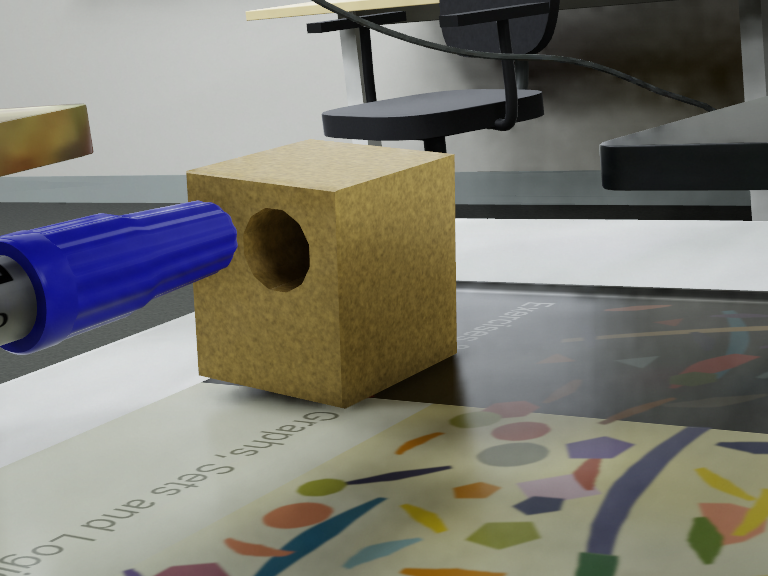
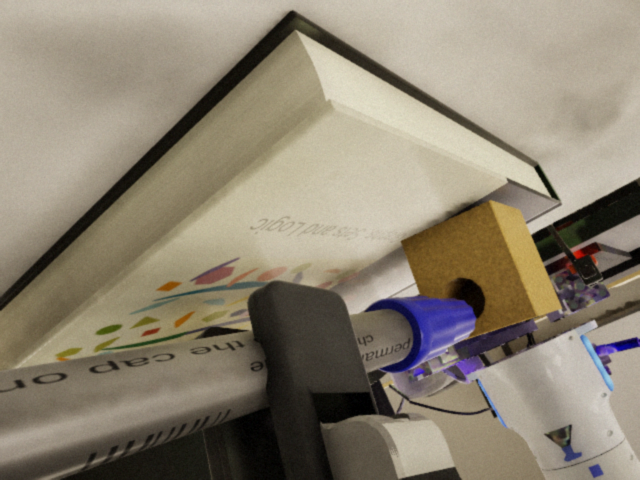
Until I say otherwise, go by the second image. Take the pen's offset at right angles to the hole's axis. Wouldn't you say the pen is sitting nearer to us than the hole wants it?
Yes
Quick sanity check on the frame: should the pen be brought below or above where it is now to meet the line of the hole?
Above
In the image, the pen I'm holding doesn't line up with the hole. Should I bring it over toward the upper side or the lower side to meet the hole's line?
upper
